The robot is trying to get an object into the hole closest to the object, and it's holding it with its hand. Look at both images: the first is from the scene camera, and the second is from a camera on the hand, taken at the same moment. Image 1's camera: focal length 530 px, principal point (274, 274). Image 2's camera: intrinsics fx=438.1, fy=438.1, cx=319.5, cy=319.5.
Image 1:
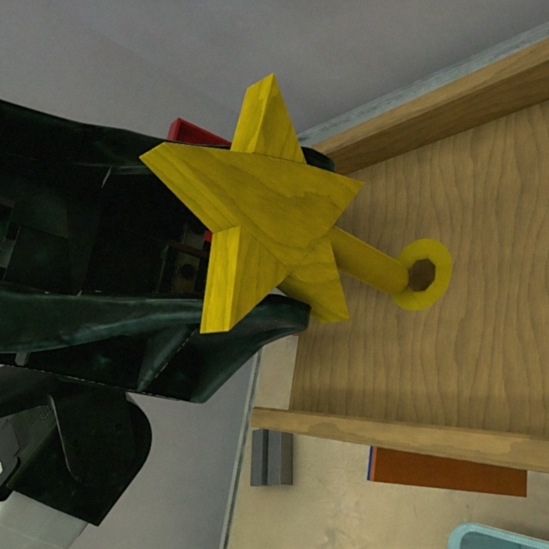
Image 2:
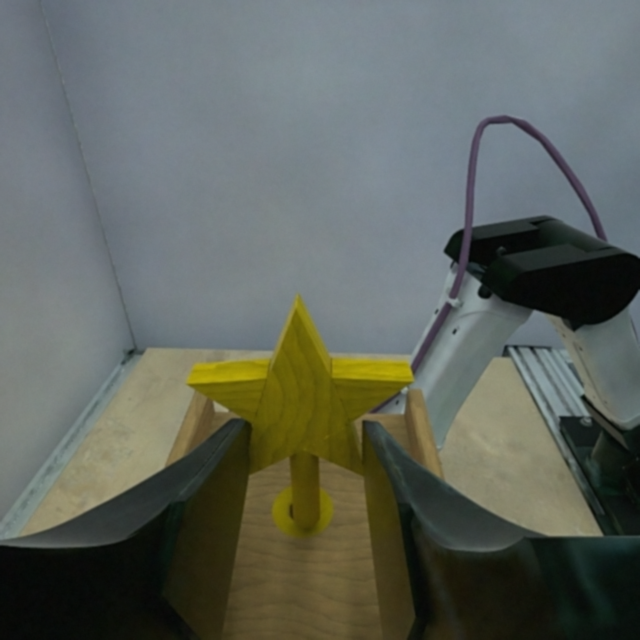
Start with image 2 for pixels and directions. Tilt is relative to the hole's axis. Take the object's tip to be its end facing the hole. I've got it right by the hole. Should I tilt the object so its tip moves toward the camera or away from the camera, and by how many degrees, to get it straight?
Tip away from the camera, 3°

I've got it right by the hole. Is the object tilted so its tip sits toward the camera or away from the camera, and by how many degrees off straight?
Tip toward the camera, 3°

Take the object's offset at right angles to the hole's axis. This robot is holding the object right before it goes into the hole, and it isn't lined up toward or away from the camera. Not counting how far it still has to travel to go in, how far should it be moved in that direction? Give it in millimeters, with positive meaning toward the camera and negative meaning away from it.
-6.1 mm

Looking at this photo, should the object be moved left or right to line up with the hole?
It should be moved left.
